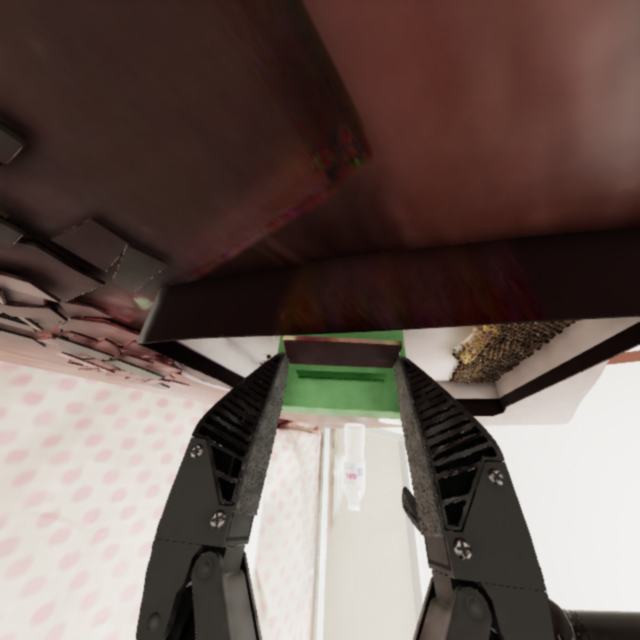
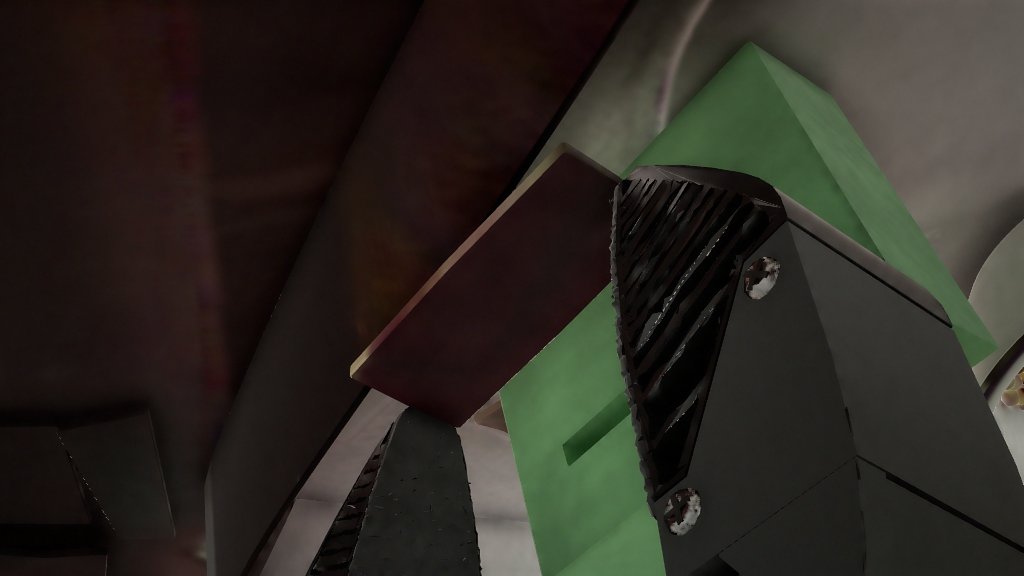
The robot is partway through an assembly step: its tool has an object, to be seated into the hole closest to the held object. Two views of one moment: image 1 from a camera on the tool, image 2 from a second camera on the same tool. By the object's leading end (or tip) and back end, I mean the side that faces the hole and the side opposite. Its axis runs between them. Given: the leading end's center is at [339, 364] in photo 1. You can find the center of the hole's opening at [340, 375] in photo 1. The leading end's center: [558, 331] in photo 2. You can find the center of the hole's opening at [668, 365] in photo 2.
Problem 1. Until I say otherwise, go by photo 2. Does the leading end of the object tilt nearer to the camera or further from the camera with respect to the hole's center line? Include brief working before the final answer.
If it were straight, the object would be seen about 53° from end-on
It's seen about 61° from end-on
Its back end leans 61 - 53 = 8° further from the camera, so its leading end points nearer to the camera
Final answer: Nearer
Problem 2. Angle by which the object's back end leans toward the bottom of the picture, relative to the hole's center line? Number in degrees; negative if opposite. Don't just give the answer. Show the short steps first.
Leading end at [558, 331]
20 mm back along its center line: [464, 280]
If it were straight, that would be at [465, 296]
The difference has a component of 15.2 px toward the top of the picture
At about 6.16 px/mm, that's 15.2 / 6.16 = 2.5 mm
Its back end leans asin(2.5 / 20) = 7° that way, so its leading end points toward the bottom of the picture
Final answer: -7
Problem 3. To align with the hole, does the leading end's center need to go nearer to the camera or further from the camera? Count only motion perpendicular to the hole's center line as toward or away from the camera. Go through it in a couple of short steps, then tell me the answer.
Photo 2: leading end at [558, 331], hole at [668, 365]
Photo 1: leading end at [339, 364], hole at [340, 375]
Let g be the gap along the axis, d the offset away from photo 2's camera, and s the offset downward in photo 2
s ≈ 1.4 mm
In photo 2 it looks 19.4 mm out along the axis: 0.73 g + 0.68 d = 19.4
In photo 1 it looks -0.1 mm across the axis (right is positive): -0.58 d - 0.82 s = -0.1
Solving: g = 28.3 mm, d = -1.8 mm
Final answer: Further
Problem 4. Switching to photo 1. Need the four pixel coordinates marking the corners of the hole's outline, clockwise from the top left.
[295, 370], [387, 373], [387, 381], [294, 377]
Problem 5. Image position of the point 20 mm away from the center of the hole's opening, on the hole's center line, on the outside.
[340, 365]
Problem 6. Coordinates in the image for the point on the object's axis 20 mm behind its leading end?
[340, 344]
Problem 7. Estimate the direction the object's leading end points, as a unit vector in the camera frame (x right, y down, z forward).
[0.05, 0.65, 0.76]
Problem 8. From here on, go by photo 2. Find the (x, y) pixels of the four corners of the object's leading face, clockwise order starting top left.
[459, 419], [673, 218], [675, 227], [459, 429]
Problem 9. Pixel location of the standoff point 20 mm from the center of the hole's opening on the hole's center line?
[590, 335]
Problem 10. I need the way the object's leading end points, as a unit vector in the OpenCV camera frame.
[0.79, 0.44, 0.43]
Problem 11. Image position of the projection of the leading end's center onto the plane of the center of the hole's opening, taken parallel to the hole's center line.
[672, 374]
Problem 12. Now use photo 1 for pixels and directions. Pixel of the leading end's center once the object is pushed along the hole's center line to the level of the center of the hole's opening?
[340, 379]
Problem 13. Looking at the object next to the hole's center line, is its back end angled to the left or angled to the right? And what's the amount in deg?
Right, 1°
